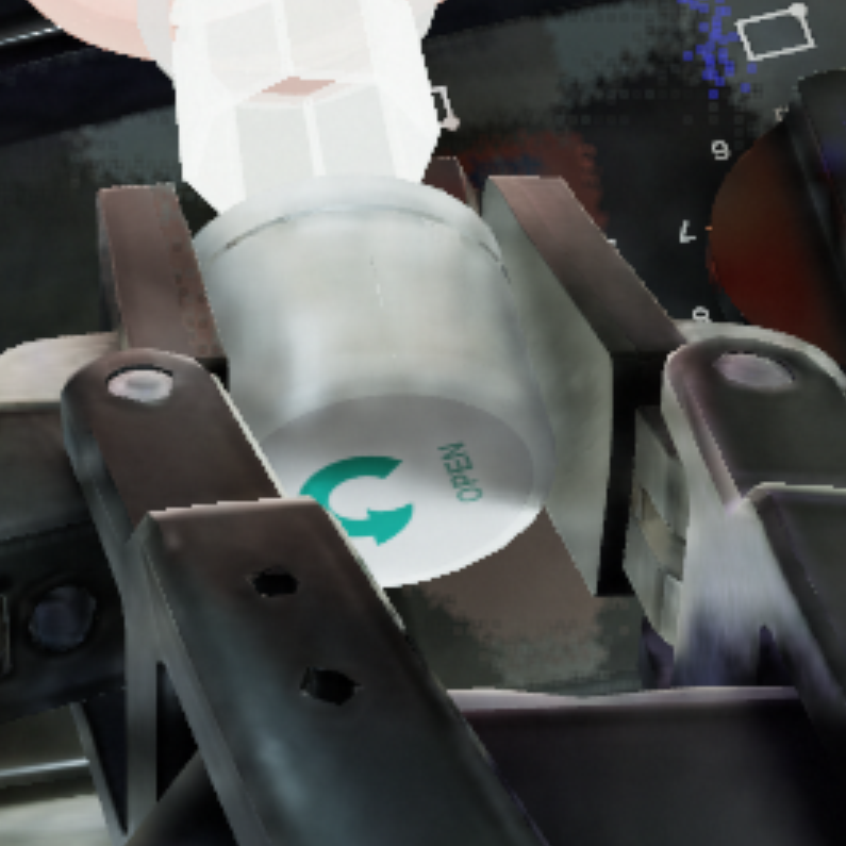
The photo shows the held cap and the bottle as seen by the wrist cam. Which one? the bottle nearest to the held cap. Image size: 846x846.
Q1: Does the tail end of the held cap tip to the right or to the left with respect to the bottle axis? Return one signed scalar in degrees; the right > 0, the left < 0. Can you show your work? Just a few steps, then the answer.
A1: Leading end at [334, 287]
20 mm back along its center line: [374, 462]
If it were straight, that would be at [365, 472]
The difference has a component of 10.7 px to the right
At about 11.79 px/mm, that's 10.7 / 11.79 = 0.9 mm
Its tail end leans asin(0.9 / 20) = 3° that way, so its leading end points to the left
Final answer: 3
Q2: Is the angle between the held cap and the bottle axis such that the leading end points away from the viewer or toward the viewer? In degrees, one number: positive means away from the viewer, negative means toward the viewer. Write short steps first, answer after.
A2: If it were straight, the held cap would be seen about 53° from end-on
It's seen about 49° from end-on
Its tail end leans 53 - 49 = 4° toward the viewer, so its leading end points away from the viewer
Final answer: 4
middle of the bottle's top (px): [308, 156]
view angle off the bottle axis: 49 deg
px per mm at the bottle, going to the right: 9.9
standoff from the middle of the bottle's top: 17.0 mm
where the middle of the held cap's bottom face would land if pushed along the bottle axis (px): [311, 154]
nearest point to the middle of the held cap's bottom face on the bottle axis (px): [330, 289]
